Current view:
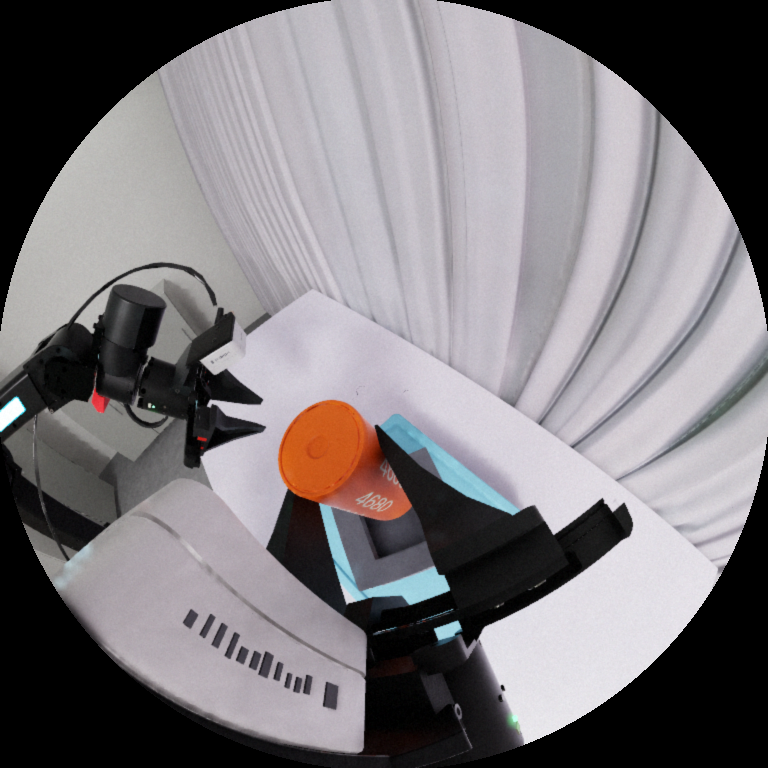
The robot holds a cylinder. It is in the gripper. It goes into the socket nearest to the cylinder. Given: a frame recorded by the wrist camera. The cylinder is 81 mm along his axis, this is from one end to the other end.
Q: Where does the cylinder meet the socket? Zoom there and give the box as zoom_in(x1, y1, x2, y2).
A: zoom_in(290, 380, 530, 620)
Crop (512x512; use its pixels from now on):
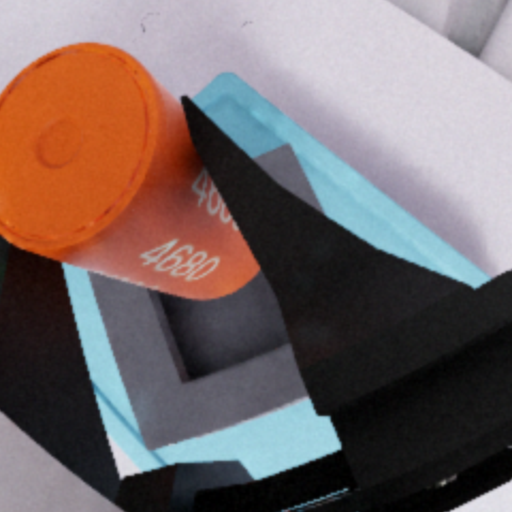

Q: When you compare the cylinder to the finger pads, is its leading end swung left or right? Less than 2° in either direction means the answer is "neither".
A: neither

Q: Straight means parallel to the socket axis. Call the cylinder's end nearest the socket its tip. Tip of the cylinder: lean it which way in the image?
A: Left

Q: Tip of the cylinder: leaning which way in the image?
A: Right

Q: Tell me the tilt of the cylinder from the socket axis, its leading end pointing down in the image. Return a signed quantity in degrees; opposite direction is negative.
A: -1

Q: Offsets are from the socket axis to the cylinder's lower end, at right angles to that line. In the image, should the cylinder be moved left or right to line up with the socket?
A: Right

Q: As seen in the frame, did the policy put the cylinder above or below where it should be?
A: Above

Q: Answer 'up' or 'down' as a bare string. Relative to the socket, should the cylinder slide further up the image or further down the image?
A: down
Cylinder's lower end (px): (205, 228)
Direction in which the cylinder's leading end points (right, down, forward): [0.38, 0.54, 0.76]
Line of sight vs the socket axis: 11°
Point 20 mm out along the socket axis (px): (214, 287)
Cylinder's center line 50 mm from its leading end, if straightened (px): (169, 177)
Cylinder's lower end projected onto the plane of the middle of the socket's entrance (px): (218, 246)
